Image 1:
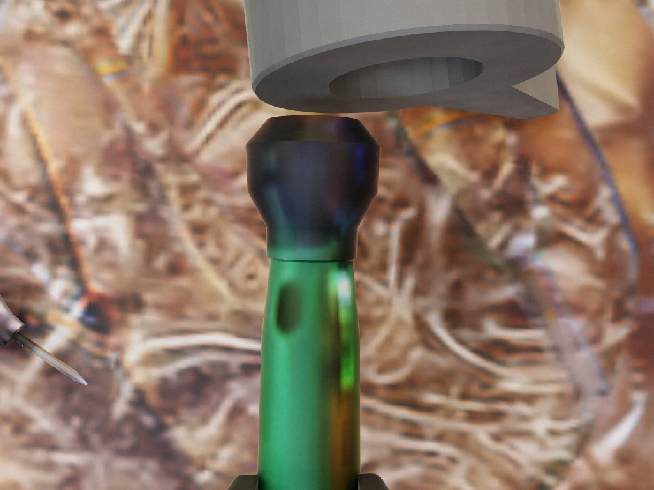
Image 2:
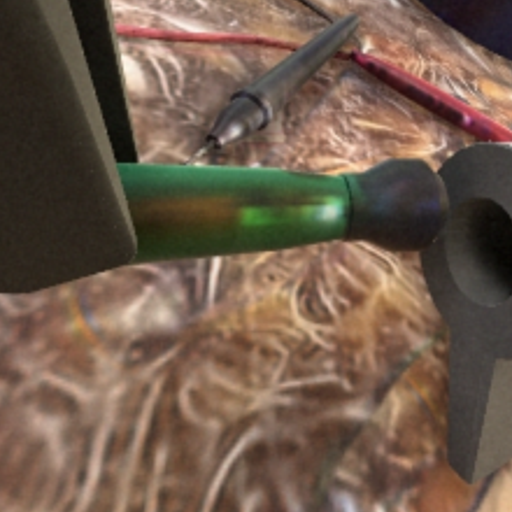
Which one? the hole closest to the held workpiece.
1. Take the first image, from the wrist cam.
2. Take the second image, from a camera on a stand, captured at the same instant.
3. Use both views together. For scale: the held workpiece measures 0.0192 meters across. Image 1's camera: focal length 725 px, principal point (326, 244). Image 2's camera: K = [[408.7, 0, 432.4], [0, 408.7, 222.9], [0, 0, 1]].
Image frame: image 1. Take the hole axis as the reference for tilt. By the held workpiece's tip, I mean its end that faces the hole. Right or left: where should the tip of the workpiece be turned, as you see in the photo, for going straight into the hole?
left

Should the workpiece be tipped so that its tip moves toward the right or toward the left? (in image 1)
Its tip should move toward the left.

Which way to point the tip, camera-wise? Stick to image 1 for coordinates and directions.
Away from the camera.

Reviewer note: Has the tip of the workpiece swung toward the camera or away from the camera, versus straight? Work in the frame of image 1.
The tip has swung 4° toward the camera.

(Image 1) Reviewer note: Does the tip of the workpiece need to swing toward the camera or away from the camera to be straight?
The tip needs to swing 4° away from the camera.

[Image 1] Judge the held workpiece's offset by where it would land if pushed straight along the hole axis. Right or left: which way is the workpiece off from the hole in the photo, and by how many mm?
Left, 13.6 mm

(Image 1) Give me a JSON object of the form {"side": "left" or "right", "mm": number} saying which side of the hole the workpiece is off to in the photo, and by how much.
{"side": "left", "mm": 13.6}
